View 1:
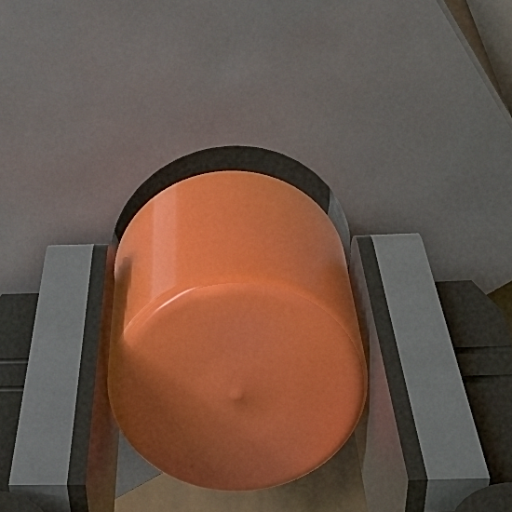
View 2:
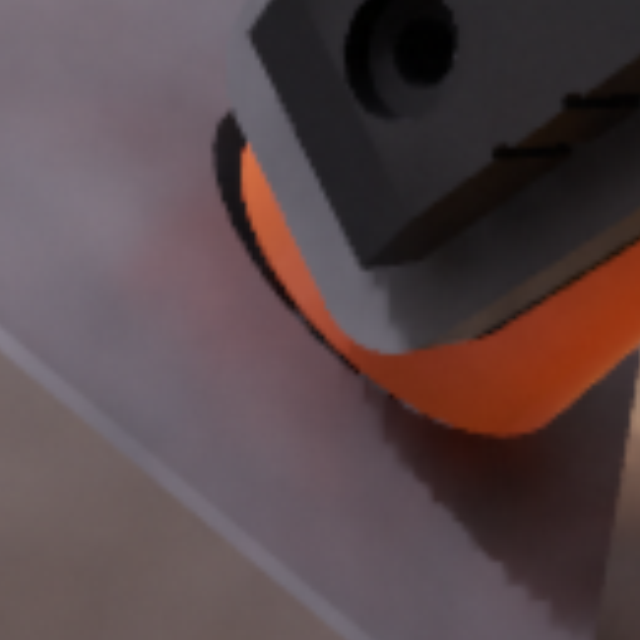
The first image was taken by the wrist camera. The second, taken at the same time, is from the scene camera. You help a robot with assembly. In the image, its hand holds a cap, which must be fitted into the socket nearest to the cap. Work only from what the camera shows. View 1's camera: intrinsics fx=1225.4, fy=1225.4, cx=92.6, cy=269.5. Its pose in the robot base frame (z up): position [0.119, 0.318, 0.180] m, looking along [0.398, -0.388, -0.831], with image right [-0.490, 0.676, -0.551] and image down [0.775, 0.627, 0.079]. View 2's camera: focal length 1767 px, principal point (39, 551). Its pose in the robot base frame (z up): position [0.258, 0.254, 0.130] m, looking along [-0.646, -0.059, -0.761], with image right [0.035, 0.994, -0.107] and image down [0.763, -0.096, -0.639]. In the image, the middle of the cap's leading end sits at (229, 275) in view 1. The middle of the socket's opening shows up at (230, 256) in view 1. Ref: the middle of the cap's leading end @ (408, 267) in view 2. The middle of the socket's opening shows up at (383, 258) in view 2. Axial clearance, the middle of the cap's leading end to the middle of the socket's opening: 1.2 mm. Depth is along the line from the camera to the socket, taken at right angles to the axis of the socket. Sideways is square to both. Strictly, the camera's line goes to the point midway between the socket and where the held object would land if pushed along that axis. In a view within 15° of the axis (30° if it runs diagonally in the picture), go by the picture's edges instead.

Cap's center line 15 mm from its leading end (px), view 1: (233, 342)
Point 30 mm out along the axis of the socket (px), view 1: (257, 399)
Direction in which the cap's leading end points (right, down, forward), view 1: [0.07, -0.48, 0.88]
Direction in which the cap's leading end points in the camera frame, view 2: [-0.51, 0.53, 0.68]
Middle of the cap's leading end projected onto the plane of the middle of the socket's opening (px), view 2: (395, 279)
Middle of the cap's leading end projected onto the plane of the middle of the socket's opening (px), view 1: (228, 270)
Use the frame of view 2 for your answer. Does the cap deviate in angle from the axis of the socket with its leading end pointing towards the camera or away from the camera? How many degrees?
3.2° away
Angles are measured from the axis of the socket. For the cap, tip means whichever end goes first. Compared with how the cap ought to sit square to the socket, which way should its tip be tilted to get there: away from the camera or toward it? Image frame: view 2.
Toward it
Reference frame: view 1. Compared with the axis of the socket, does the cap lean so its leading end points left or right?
Right
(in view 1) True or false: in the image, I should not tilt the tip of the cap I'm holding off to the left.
False
